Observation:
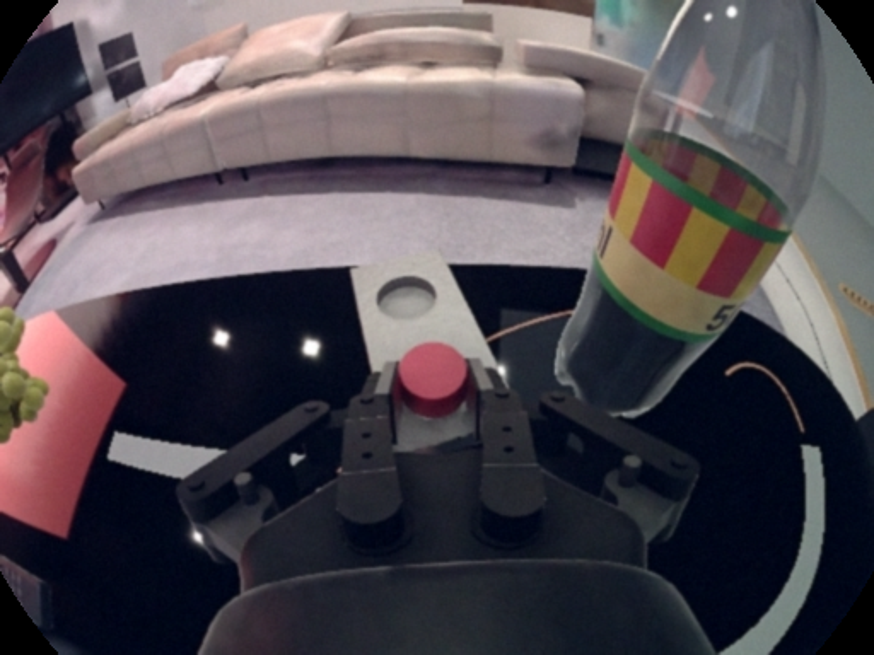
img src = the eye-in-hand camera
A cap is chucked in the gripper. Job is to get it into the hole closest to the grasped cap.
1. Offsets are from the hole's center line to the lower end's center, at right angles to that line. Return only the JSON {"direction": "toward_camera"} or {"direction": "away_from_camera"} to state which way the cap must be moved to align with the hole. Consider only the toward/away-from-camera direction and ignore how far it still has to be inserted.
{"direction": "away_from_camera"}
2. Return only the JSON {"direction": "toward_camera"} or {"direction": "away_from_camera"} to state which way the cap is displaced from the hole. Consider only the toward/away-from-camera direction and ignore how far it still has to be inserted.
{"direction": "toward_camera"}
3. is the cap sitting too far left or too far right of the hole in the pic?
too far left
